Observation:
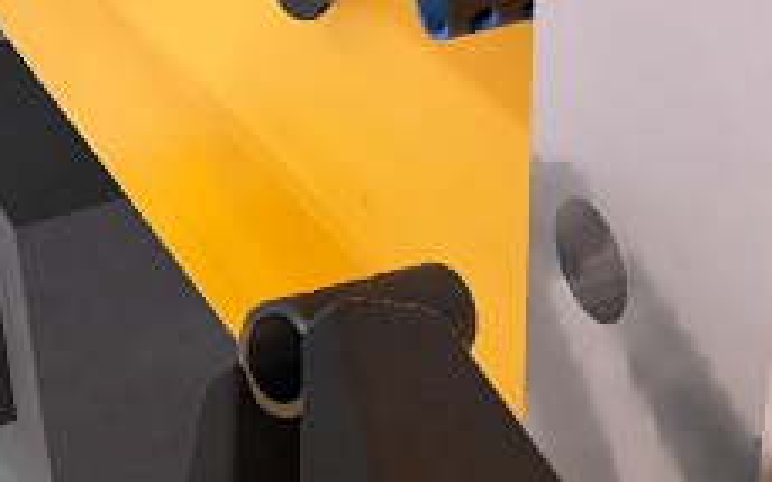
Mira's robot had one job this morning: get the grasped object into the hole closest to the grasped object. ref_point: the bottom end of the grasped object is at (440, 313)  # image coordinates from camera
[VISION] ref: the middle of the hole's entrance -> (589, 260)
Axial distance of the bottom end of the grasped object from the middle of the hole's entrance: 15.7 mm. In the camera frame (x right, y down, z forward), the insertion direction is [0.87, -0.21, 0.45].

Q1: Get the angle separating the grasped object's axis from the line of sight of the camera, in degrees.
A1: 42

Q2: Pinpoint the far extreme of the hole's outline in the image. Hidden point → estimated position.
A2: (561, 270)

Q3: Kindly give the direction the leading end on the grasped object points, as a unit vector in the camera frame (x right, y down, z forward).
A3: [0.63, -0.03, 0.77]

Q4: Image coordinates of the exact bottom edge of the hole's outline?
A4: (611, 324)

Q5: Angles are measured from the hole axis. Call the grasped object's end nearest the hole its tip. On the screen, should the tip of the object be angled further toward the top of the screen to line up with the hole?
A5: Yes

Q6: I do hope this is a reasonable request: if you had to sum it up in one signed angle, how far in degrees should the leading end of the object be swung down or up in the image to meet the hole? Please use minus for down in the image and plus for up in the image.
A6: +2°

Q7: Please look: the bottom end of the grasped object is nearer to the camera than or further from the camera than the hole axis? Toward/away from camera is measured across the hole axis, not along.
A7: nearer

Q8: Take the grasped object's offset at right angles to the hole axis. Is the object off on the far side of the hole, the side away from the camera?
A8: No

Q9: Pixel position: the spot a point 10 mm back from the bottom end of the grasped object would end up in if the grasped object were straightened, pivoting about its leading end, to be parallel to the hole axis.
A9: (327, 351)

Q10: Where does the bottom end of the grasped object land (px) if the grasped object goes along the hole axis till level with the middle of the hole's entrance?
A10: (602, 257)

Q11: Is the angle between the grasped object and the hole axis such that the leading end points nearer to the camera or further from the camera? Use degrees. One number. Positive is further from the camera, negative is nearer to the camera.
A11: 25

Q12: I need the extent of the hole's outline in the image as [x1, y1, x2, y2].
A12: [554, 196, 627, 324]

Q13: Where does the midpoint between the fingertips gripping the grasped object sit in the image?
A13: (326, 343)

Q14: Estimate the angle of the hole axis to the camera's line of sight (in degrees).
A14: 62
